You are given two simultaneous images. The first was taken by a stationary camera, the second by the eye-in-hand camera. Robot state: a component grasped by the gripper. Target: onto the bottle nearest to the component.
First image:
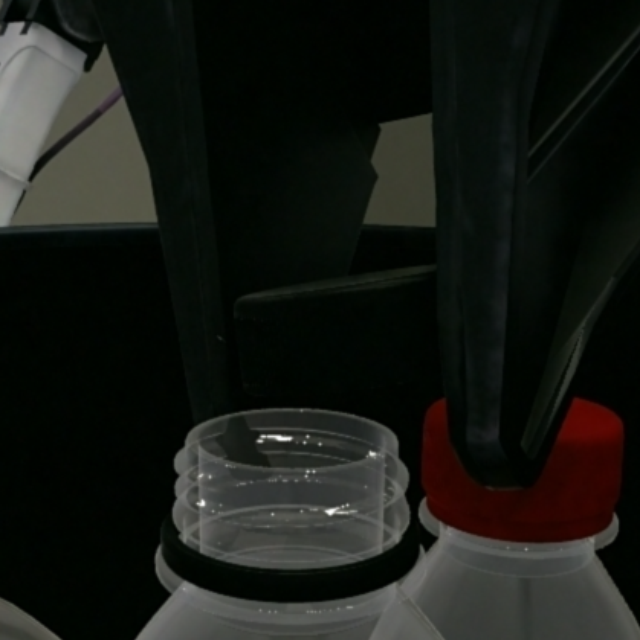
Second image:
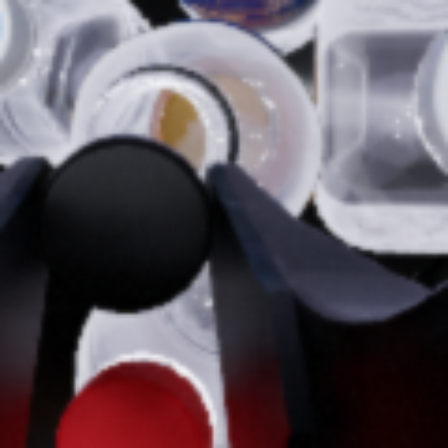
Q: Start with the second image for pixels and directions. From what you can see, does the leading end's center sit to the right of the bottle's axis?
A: No

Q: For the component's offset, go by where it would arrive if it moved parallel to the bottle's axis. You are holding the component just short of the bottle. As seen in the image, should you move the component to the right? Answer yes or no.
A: Yes

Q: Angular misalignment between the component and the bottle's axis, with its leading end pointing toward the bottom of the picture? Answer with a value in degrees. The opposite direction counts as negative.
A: -2

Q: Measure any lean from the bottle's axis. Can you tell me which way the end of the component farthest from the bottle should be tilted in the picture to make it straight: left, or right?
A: Left

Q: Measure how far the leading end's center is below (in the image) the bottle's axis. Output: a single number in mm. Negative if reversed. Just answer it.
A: 13
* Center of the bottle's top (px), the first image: (291, 436)
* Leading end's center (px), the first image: (364, 372)
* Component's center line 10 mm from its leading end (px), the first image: (353, 292)
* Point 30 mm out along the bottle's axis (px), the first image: (292, 175)
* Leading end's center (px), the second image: (126, 218)
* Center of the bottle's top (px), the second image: (147, 143)
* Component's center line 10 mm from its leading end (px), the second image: (124, 226)
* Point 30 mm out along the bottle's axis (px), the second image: (105, 144)
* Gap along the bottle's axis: 5 mm
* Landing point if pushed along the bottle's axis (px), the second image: (133, 215)
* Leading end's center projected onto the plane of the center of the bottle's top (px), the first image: (363, 412)
